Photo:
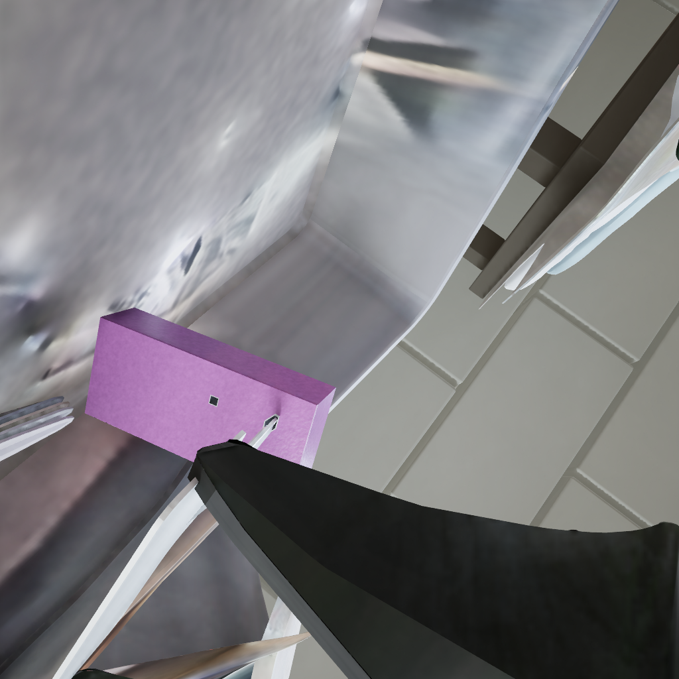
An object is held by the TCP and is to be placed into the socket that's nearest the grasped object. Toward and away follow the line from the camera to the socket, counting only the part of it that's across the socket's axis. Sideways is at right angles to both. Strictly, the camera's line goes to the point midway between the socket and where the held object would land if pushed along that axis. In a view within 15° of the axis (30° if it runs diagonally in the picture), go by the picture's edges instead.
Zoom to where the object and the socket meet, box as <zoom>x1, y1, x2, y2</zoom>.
<zoom>230, 380, 330, 480</zoom>
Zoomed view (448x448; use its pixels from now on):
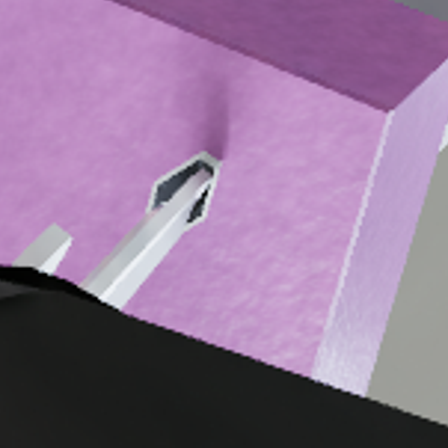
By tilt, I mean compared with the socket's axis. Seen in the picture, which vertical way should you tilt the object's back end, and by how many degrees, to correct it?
Up, 4°
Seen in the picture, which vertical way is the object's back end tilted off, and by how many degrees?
Down, 4°
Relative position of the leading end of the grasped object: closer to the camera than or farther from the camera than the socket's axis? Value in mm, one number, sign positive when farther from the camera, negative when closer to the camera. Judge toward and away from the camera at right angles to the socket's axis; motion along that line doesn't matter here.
-2.5
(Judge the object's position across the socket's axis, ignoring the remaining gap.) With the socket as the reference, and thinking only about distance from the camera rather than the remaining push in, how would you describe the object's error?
Closer to the camera than the target
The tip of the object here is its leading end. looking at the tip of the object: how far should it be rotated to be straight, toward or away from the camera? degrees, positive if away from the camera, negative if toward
-3°
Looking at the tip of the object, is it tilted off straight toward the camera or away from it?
Away
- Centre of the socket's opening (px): x=179, y=200
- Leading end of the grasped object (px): x=200, y=182
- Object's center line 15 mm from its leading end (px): x=127, y=266
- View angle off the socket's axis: 32°
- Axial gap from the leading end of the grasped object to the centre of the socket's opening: 0.4 mm
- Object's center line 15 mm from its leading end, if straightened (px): x=110, y=260
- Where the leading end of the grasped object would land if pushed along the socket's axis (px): x=203, y=180
